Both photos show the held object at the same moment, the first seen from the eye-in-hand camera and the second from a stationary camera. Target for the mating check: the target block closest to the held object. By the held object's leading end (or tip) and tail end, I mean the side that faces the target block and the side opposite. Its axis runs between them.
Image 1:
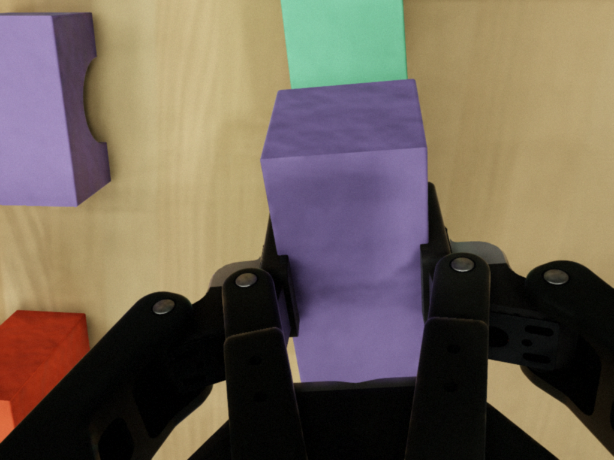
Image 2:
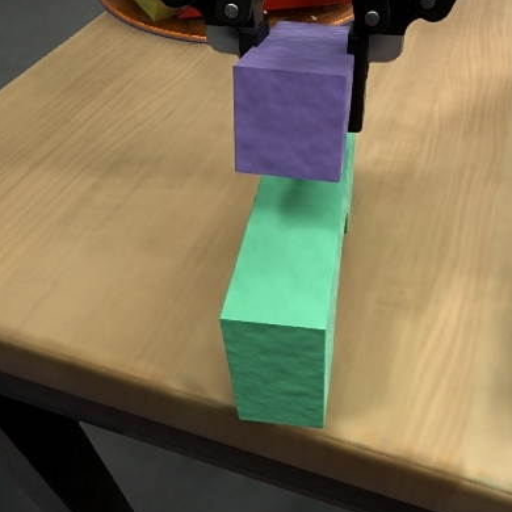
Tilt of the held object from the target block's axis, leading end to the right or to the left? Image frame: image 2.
left
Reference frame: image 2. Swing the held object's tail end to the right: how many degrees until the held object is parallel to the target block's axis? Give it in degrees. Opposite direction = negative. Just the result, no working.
-3
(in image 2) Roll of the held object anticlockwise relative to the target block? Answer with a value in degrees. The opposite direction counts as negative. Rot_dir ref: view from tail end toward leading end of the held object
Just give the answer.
-1
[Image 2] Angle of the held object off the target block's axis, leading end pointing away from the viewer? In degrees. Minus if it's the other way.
-15
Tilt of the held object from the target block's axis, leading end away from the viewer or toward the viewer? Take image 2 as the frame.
toward
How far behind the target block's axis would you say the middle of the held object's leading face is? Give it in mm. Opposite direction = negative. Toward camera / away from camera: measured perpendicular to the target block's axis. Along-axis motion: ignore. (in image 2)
0.1
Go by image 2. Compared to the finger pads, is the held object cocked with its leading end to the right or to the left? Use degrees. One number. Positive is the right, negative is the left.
-2
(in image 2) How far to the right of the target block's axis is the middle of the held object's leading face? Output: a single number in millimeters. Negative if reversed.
0.1
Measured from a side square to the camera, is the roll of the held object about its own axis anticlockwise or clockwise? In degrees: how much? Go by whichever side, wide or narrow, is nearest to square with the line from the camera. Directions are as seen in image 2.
clockwise, 8°
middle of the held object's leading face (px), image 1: [355, 201]
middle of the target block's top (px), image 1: [357, 181]
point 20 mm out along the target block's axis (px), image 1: [356, 199]
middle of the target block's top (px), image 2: [303, 177]
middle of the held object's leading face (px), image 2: [303, 137]
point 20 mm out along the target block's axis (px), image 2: [303, 140]
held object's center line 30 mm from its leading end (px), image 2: [306, 63]
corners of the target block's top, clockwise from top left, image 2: [288, 81], [359, 86], [327, 330], [216, 319]
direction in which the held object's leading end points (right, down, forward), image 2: [-0.06, 0.88, 0.47]
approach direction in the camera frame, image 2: [-0.03, 0.73, 0.69]
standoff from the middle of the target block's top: 21.6 mm
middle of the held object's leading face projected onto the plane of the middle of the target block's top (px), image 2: [304, 177]
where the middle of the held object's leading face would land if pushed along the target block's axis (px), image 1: [357, 181]
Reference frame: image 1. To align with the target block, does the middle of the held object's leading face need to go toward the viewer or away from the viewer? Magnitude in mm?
toward, 0.1 mm
